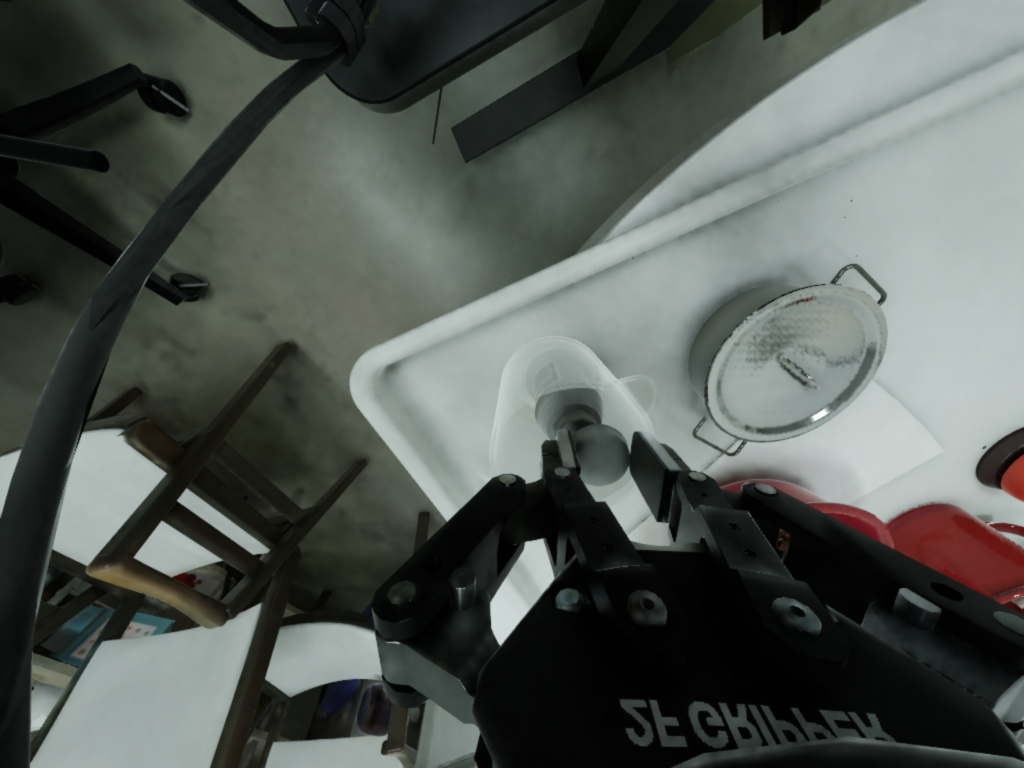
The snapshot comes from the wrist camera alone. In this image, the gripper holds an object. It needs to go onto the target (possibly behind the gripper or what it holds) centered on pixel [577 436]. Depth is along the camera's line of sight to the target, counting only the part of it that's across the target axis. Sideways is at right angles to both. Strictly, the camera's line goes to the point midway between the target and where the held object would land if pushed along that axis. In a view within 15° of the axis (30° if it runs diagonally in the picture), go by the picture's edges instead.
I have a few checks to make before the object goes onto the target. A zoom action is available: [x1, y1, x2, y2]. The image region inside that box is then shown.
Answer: [530, 370, 660, 500]
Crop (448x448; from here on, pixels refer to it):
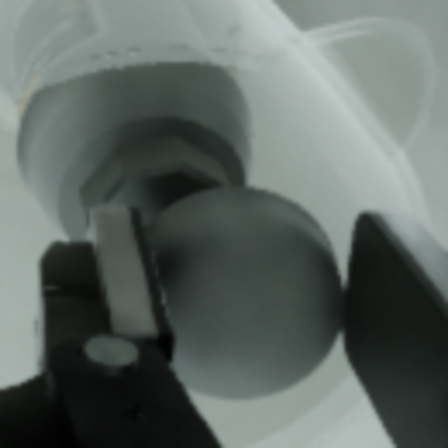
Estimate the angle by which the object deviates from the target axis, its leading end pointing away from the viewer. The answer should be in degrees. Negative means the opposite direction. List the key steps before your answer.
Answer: If it were straight, the object would be seen about 41° from end-on
It's seen about 30° from end-on
Its rear end leans 41 - 30 = 11° toward the viewer, so its leading end points away from the viewer
Answer: 11
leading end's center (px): (229, 283)
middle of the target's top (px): (162, 228)
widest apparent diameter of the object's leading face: 215 px
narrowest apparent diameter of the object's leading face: 188 px
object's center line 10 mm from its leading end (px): (244, 320)
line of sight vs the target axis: 38°
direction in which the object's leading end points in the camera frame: [0.04, -0.30, 0.95]
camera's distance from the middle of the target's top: 18.9 cm
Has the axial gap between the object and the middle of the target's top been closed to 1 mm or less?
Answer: no
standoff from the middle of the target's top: 14.7 mm
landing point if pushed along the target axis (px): (205, 222)
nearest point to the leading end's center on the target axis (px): (182, 290)
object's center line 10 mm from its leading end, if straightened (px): (248, 331)
